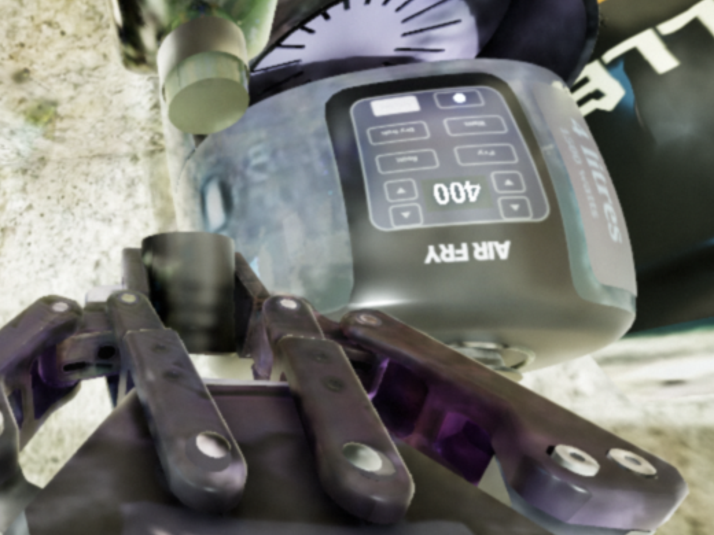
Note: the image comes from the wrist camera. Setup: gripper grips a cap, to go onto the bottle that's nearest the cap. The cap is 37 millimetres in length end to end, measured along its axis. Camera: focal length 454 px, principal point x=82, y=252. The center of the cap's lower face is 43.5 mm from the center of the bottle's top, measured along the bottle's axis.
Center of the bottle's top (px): x=207, y=108
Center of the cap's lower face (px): x=186, y=242
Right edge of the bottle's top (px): x=249, y=100
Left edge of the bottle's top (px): x=167, y=115
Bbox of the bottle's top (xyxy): [167, 77, 249, 134]
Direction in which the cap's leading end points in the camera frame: [0.05, -0.98, 0.20]
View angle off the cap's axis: 77°
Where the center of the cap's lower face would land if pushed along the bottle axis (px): x=177, y=141
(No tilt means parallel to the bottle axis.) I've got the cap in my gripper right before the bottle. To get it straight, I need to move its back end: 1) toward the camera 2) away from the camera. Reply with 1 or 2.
1
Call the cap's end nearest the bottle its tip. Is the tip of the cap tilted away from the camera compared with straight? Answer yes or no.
no
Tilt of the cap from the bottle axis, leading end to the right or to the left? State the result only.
Right
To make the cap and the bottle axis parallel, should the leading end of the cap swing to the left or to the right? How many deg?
6° left
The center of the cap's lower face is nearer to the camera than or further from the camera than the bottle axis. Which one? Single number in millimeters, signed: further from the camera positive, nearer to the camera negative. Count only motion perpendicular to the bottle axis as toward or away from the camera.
15
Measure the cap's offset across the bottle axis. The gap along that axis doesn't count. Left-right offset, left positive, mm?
12 mm
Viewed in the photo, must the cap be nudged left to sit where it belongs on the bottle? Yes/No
No
